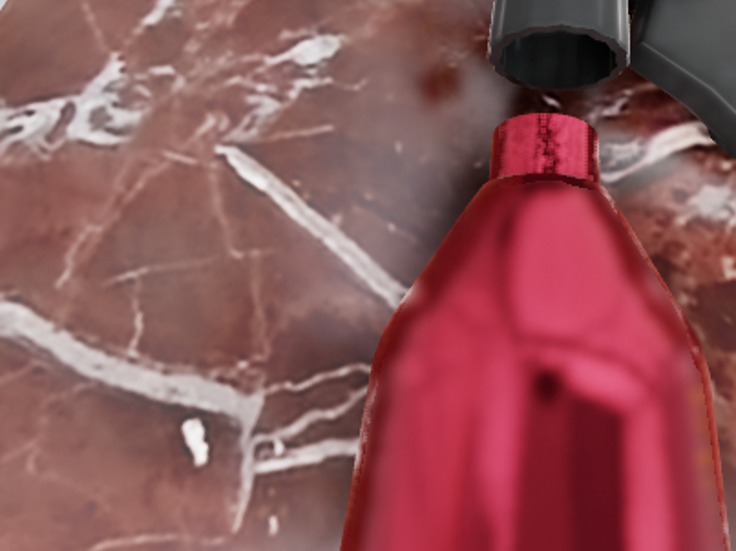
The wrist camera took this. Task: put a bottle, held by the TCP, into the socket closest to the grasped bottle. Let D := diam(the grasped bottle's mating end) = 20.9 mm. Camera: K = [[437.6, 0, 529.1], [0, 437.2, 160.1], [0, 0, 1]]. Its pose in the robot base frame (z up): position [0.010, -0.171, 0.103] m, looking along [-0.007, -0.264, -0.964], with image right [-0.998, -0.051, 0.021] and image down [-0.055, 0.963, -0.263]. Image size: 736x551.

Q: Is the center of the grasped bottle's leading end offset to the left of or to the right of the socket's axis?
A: Left
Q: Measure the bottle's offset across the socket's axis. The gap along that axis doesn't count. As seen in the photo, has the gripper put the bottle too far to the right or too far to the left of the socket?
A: It has put it too far to the left.
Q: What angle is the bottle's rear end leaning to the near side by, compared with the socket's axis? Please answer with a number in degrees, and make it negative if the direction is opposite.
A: 9
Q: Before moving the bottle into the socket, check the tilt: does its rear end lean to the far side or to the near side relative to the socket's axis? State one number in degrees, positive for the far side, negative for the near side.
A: -9
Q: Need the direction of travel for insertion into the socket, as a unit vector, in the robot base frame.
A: [0.00, -1.00, 0.00]
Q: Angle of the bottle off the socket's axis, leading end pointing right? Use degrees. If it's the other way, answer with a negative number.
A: -1
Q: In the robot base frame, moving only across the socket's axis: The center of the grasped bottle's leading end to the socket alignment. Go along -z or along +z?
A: +z
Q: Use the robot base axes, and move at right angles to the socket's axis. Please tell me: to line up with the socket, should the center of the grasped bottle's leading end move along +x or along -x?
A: -x
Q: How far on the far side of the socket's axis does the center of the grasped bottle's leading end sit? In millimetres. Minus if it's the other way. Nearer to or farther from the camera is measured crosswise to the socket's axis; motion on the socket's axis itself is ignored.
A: 5.5
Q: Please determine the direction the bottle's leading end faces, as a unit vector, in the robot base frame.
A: [0.01, -0.99, -0.16]
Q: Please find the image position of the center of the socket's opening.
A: (557, 63)
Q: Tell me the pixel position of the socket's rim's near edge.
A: (560, 30)
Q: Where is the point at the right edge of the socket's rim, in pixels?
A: (617, 65)
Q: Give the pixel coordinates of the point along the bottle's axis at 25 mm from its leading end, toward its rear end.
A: (541, 267)
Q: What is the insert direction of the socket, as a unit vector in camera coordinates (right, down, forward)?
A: [0.05, -0.96, 0.26]
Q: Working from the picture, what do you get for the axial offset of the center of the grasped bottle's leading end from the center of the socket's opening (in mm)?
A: 14.0
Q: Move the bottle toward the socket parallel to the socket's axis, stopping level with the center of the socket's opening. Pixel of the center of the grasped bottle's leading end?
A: (548, 75)
